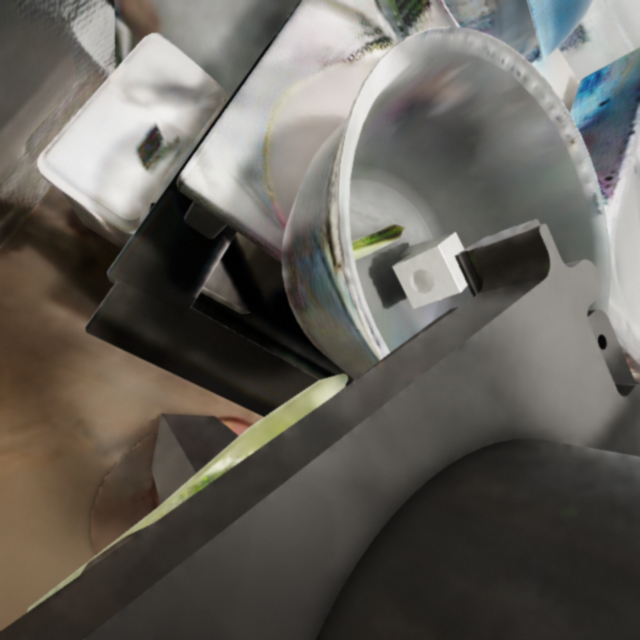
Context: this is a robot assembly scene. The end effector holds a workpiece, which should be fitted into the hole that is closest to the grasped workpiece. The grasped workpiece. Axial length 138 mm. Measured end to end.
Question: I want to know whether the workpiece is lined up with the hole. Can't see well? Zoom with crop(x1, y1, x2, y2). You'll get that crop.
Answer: crop(300, 220, 560, 480)
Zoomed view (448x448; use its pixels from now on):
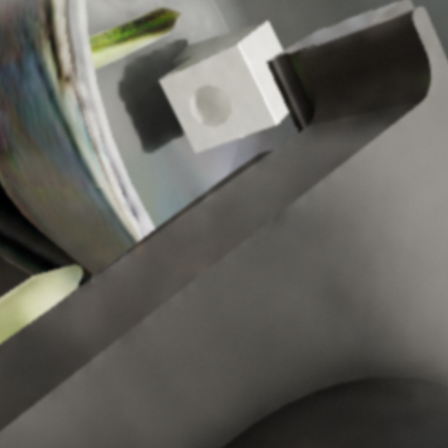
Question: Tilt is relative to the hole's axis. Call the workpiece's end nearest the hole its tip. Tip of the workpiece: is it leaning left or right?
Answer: Right.
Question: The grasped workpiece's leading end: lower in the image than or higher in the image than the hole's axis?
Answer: Lower
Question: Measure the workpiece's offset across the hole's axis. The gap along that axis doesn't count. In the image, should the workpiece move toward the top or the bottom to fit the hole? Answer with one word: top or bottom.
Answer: top
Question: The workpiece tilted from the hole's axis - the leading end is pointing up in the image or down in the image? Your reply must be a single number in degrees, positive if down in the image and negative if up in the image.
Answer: -1.4
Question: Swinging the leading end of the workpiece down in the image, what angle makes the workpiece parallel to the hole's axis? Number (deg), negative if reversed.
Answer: +1.4
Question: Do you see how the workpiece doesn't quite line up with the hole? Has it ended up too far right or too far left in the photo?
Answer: It's ended up too far right.
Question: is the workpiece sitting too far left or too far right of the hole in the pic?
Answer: too far right
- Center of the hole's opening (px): (210, 106)
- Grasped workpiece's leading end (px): (77, 270)
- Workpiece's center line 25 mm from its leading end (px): (23, 318)
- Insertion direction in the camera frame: [0.56, -0.40, 0.72]
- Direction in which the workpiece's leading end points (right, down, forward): [0.62, -0.40, 0.68]
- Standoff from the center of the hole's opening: 118 mm
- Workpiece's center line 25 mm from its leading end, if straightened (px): (28, 319)
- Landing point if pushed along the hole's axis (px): (221, 128)
